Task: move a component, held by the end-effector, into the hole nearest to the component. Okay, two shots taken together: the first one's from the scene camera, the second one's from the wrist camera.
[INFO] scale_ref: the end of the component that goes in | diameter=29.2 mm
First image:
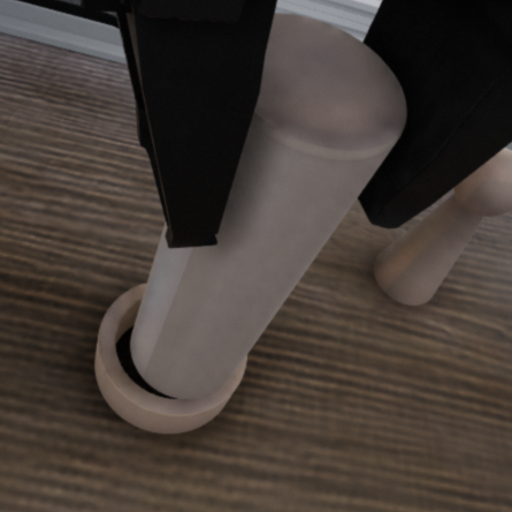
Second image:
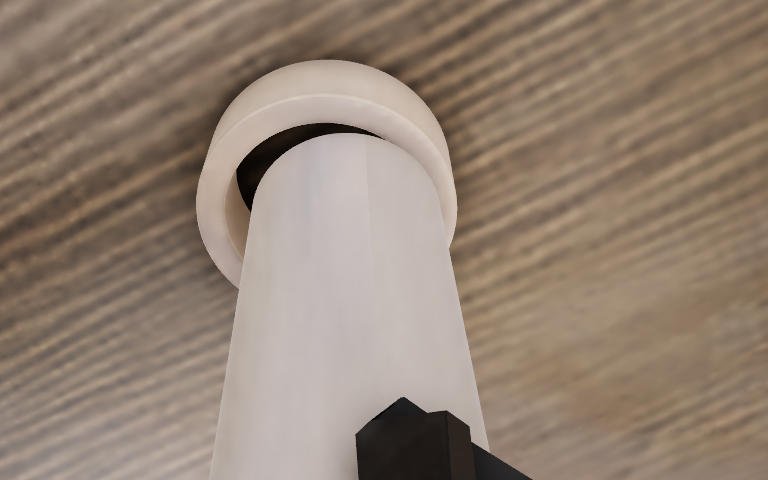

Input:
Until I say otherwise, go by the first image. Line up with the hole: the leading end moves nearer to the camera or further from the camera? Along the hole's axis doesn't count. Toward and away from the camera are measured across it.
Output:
further
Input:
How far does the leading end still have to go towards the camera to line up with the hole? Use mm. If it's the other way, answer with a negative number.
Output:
-1
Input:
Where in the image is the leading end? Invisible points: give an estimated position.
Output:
(184, 348)
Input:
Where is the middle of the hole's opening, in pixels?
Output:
(175, 342)
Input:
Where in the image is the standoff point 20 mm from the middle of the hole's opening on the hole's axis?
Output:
(189, 305)
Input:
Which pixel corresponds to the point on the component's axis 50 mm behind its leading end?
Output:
(237, 238)
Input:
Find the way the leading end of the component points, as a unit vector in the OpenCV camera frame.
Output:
[-0.26, 0.51, 0.82]
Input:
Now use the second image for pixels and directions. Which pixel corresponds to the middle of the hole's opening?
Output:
(327, 217)
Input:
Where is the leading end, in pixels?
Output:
(346, 218)
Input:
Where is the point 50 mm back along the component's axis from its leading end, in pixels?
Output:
(350, 445)
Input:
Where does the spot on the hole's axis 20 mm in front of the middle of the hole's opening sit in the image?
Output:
(322, 291)
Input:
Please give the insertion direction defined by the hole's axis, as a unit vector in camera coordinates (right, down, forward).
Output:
[-0.02, -0.53, 0.85]
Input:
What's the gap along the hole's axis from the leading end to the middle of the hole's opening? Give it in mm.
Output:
0 mm
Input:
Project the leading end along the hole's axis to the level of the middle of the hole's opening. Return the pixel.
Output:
(346, 216)
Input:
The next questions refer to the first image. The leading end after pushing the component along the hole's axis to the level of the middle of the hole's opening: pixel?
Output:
(184, 349)
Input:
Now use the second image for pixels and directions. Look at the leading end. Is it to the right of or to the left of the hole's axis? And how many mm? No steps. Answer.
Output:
right, 3 mm
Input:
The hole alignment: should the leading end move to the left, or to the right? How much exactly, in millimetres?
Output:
left, 3 mm
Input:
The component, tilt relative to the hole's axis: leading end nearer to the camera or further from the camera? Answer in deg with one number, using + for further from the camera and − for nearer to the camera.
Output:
1
